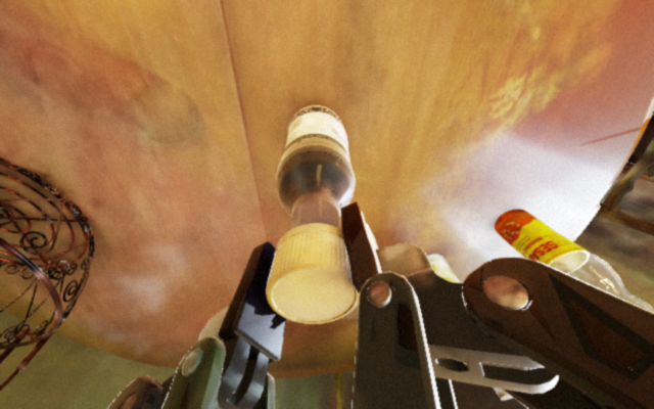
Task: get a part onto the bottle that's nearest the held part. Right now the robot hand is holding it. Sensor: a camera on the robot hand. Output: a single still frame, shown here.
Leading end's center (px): (316,255)
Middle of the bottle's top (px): (319,240)
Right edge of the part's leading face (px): (356,254)
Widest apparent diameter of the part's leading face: 80 px
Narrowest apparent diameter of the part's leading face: 59 px
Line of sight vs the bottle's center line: 42°
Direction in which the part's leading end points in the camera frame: [-0.04, -0.51, 0.86]
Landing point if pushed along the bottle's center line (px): (315,236)
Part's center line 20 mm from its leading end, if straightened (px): (316,299)
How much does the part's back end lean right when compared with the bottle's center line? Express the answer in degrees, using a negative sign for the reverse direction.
-1
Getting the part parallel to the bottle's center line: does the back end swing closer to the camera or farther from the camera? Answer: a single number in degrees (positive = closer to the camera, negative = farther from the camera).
-1
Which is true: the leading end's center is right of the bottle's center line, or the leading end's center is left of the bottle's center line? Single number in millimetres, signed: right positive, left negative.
-2
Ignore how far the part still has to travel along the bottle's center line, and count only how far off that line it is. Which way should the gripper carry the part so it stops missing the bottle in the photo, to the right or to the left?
It should carry it to the right.
